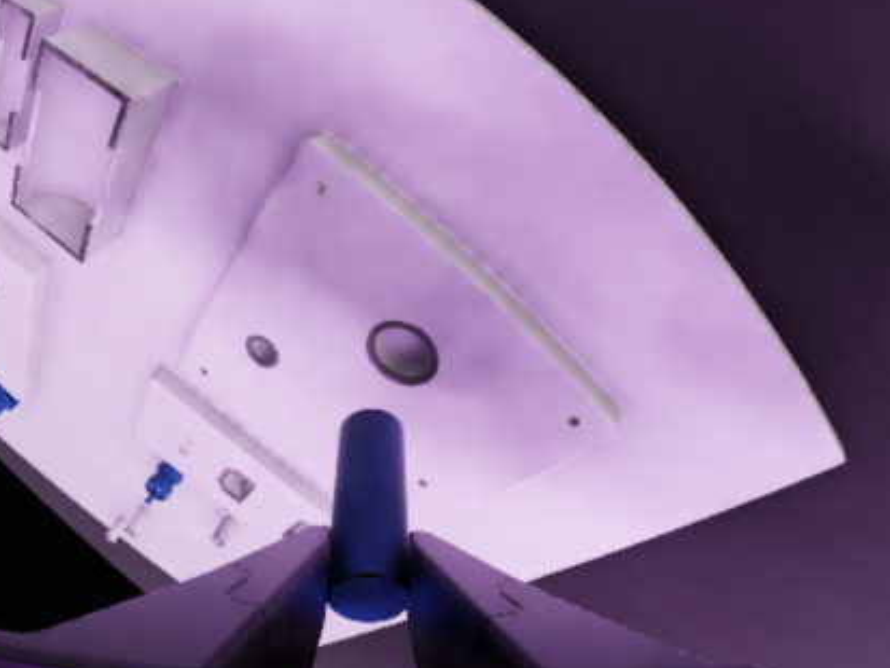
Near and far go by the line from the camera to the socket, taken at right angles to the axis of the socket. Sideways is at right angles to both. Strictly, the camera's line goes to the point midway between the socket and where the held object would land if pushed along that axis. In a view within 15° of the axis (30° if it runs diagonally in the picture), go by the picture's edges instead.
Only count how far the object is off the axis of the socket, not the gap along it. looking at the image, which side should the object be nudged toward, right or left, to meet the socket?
left
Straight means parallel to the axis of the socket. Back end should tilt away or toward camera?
away
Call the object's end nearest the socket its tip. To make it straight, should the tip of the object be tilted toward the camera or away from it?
The tip should be tilted 15° toward the camera.
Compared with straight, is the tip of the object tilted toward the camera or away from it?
The tip is tilted 15° away from the camera.
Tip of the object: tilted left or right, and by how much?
Left by 18°
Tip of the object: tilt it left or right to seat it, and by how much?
Right by 18°
